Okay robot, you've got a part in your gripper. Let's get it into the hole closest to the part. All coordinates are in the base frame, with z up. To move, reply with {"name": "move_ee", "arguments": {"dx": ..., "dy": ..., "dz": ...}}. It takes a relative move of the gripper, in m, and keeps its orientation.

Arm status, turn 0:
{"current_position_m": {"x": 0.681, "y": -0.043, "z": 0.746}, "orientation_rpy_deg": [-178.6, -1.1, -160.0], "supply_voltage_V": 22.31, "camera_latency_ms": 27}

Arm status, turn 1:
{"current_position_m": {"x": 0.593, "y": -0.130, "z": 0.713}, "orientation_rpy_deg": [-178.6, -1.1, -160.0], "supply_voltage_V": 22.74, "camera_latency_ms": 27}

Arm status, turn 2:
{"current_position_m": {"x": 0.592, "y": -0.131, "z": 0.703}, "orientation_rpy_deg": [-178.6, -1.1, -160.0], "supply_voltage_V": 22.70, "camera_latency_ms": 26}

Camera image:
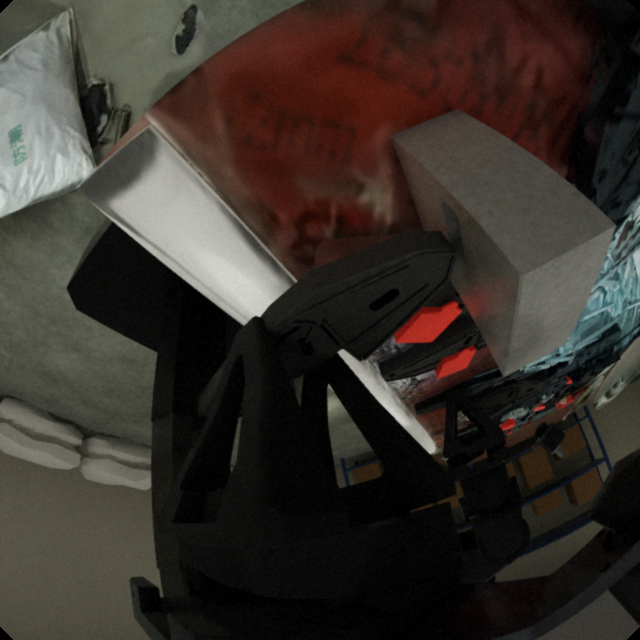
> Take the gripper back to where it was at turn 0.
{"name": "move_ee", "arguments": {"dx": 0.089, "dy": 0.088, "dz": 0.043}}
